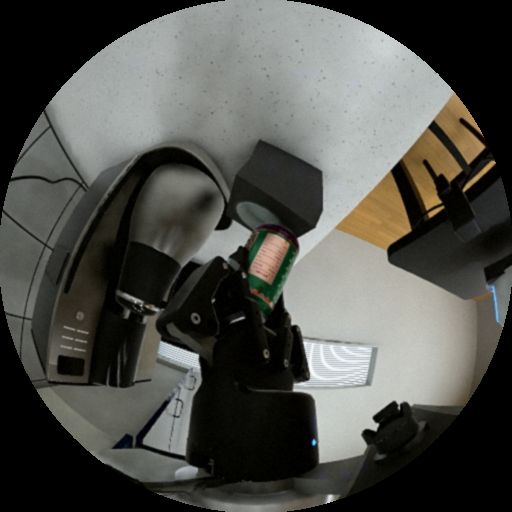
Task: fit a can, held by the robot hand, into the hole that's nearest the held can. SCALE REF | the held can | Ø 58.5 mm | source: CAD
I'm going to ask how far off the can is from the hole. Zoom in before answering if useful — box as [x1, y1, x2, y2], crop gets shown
[220, 130, 390, 300]
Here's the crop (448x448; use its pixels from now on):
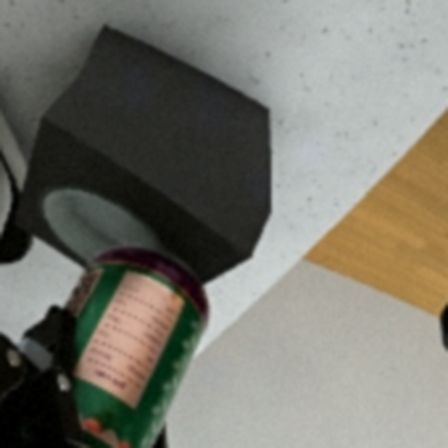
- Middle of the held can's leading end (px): (151, 287)
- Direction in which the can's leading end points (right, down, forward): [0.42, -0.75, 0.51]
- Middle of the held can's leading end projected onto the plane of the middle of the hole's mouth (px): (161, 269)
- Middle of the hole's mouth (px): (100, 237)
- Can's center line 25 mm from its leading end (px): (129, 329)
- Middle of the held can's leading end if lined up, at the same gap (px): (89, 254)

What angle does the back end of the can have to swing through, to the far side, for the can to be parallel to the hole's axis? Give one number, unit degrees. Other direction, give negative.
14
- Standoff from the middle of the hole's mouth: 10.2 mm
